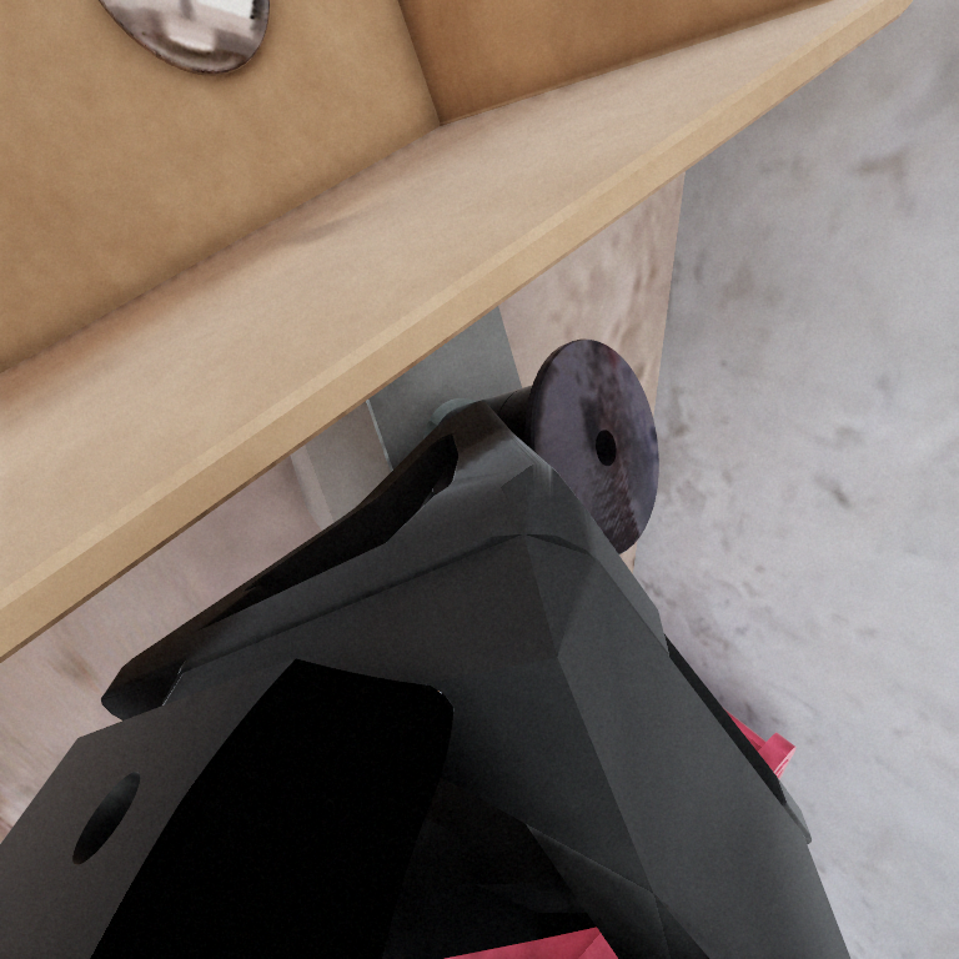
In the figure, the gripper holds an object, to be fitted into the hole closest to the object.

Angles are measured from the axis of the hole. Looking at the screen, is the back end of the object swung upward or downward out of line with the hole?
downward

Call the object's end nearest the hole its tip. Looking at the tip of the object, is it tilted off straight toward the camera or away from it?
Away

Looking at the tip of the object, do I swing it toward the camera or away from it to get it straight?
Toward

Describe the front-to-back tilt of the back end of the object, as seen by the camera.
Leaning toward the camera

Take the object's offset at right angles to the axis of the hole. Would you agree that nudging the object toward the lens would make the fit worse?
Yes

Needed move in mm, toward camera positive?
-5.6 mm

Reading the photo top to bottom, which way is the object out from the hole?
Toward the bottom

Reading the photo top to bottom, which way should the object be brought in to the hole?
Toward the top
